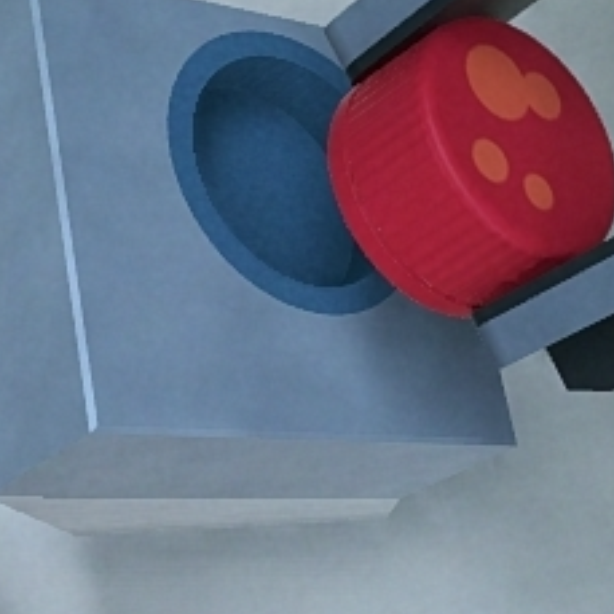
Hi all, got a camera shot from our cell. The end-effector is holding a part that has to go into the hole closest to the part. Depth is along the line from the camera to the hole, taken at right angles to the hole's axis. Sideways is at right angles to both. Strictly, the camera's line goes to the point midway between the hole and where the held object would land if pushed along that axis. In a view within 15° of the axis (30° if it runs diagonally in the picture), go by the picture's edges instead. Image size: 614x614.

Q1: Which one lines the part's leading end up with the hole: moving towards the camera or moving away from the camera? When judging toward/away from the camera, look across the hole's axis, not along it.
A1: away
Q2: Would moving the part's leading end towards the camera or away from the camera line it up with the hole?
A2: away
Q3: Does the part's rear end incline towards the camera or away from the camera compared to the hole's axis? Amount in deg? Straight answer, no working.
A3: 1° away
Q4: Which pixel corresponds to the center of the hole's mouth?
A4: [298, 169]
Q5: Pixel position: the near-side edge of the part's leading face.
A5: [358, 247]
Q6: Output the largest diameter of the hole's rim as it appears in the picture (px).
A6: 254
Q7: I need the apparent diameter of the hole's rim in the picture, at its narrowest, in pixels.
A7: 174
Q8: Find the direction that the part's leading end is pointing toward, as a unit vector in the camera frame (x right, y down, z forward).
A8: [-0.59, 0.40, 0.70]
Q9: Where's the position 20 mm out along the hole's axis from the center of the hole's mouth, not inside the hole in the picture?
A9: [398, 98]
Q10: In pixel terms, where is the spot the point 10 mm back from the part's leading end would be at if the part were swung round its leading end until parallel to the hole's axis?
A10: [491, 157]
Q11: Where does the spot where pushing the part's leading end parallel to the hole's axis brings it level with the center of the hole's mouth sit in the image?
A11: [285, 287]
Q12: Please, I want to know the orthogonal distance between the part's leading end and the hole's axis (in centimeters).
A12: 1.78
